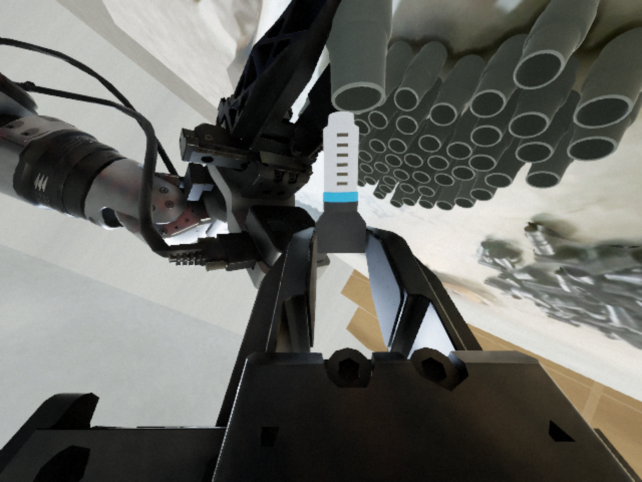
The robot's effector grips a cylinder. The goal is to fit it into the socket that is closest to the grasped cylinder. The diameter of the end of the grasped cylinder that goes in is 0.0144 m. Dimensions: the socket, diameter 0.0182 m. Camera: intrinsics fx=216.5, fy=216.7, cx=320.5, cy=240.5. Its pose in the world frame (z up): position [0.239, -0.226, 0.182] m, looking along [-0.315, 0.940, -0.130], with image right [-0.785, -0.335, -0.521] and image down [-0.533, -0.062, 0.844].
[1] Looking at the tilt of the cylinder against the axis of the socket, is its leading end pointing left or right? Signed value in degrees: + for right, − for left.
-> +1
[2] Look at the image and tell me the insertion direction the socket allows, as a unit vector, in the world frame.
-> [0.57, 0.00, -0.82]
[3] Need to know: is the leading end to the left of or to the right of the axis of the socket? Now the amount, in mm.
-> 6.6 mm left
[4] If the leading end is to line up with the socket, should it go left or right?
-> right
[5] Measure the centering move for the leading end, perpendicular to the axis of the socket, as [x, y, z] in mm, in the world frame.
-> [-4.9, -2.7, -3.4]
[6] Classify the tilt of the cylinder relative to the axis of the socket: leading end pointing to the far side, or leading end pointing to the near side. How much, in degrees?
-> 11 degrees to the near side
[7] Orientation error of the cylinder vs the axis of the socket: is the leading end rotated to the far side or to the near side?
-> near side
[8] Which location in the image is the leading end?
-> [341, 115]
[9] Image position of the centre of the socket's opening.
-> [357, 101]
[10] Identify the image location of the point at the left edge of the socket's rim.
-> [334, 103]
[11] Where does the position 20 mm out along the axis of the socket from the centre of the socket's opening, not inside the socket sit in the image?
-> [357, 152]
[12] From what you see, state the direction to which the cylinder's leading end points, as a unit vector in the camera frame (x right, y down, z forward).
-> [-0.02, -0.96, -0.26]
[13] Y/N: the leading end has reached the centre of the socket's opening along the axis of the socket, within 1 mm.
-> no
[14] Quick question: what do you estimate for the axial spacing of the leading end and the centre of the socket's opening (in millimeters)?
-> 5.2
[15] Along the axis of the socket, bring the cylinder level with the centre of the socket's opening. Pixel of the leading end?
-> [341, 102]
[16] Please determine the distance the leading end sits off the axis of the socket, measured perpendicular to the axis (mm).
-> 6.6
